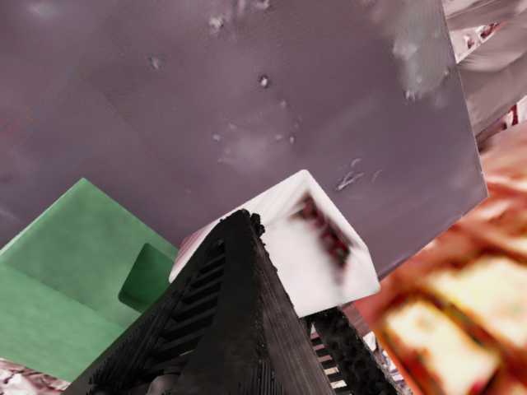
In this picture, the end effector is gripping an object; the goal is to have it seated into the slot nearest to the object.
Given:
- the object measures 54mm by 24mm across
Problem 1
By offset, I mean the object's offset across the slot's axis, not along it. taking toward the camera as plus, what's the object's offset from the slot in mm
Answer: -16.2 mm

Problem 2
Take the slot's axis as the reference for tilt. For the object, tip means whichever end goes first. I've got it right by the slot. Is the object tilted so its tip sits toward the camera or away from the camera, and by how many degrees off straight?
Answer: Tip away from the camera, 3°
